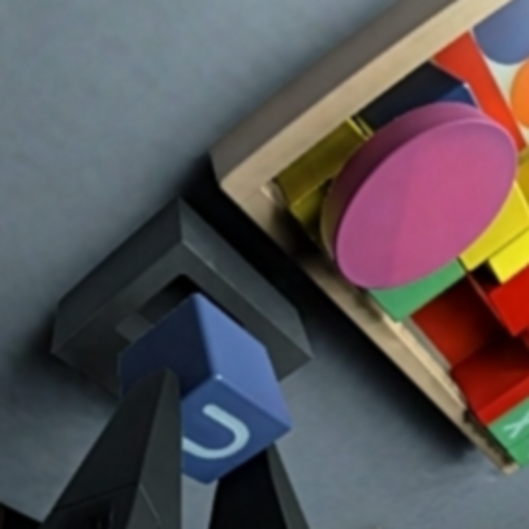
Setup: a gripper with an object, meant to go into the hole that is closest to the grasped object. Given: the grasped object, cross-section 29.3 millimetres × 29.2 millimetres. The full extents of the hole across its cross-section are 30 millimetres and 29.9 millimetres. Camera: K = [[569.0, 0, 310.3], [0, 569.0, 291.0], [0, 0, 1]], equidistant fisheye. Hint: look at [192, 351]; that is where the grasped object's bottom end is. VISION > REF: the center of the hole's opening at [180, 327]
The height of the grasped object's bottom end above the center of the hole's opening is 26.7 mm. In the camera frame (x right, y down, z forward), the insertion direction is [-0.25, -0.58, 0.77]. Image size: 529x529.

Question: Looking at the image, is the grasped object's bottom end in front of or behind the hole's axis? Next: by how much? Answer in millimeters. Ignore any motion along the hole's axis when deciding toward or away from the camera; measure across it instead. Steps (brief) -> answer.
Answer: Leading end at [192, 351], hole at [180, 327]
Gap along the axis ≈ 26.7 mm
Pushed straight in, it lands at [184, 292]
Its miss has a component of 34.3 px toward the viewer
Scale that way ≈ 2.57 px/mm
Offset = 34.3 / 2.57 = 13.3 mm
Answer: in front, 13.3 mm
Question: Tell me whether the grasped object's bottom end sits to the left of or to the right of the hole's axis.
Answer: right
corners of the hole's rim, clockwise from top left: [113, 328], [182, 271], [246, 326], [179, 376]
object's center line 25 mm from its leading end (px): [208, 423]
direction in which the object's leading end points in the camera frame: [-0.30, -0.60, 0.74]
